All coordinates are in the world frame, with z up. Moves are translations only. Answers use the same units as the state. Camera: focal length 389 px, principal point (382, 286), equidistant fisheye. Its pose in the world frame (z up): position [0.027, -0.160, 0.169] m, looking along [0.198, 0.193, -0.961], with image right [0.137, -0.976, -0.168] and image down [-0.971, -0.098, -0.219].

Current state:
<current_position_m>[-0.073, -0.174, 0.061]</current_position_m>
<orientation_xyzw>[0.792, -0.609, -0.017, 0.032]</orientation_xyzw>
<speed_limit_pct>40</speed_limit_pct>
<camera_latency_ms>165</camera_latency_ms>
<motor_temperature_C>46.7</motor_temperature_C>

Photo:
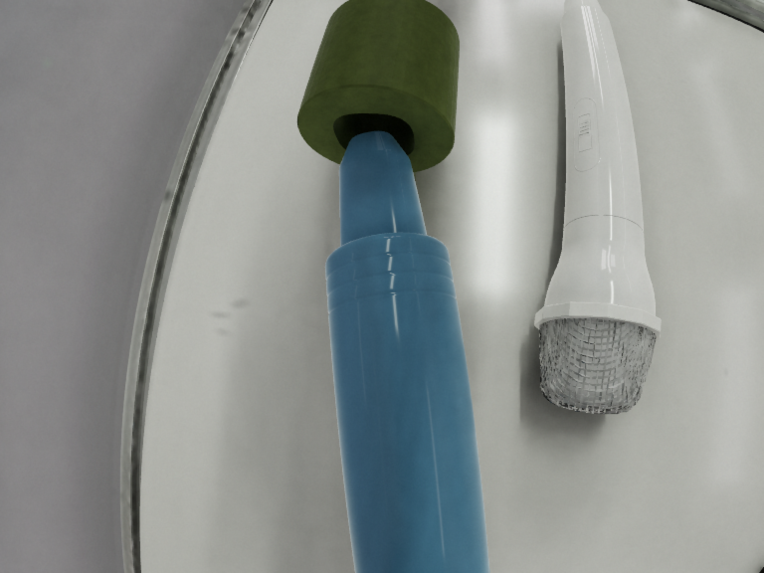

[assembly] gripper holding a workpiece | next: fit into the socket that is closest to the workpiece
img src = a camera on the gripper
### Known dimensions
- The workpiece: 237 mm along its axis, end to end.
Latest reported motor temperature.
46.7 C

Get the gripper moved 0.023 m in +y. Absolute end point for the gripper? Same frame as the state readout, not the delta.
[-0.073, -0.151, 0.061]

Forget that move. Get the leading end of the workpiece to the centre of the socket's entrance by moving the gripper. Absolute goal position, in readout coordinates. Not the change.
[-0.071, -0.175, 0.063]
